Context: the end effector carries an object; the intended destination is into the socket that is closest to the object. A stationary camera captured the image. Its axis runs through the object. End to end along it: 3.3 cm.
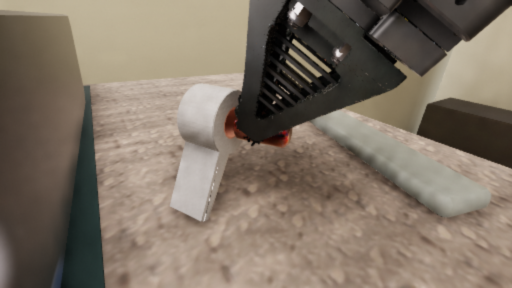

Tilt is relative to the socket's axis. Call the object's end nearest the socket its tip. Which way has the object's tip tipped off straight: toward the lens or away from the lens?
Toward the lens, by 8.0°.
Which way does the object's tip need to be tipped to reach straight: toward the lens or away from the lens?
Away from the lens, by 8.0°.
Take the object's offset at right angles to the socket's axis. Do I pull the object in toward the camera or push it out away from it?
Pull it in toward the camera, 4 mm.
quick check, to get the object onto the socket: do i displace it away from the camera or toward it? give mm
toward the camera, 4 mm
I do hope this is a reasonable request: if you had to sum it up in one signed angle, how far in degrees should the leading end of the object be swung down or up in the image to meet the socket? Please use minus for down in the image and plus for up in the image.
+2.8°
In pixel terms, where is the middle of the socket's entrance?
[233, 123]
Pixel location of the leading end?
[237, 125]
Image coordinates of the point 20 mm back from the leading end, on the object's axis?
[268, 131]
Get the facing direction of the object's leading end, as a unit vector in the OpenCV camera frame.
[-0.93, -0.20, 0.29]
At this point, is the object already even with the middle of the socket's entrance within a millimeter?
Yes
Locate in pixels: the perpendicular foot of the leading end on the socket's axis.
[234, 123]
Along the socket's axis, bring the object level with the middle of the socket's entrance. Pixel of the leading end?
[236, 125]
